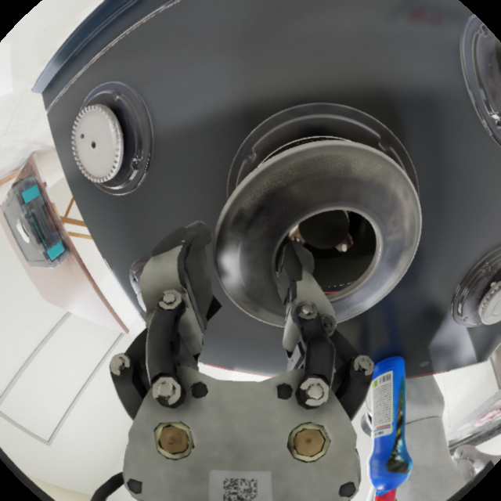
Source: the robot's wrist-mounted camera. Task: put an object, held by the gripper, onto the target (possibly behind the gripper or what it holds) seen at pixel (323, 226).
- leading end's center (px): (328, 257)
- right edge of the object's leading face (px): (417, 239)
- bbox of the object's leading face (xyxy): [213, 139, 419, 326]
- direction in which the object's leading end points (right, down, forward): [-0.02, -0.56, 0.83]
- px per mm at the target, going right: 1.3
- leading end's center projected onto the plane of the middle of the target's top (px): (327, 225)

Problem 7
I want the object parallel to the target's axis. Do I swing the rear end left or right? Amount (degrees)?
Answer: 17° left

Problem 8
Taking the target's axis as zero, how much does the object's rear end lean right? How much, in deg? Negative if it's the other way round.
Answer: 17

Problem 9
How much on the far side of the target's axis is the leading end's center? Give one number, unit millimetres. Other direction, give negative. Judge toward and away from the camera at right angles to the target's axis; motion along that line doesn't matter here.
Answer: -1.3
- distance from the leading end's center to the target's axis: 3.1 mm
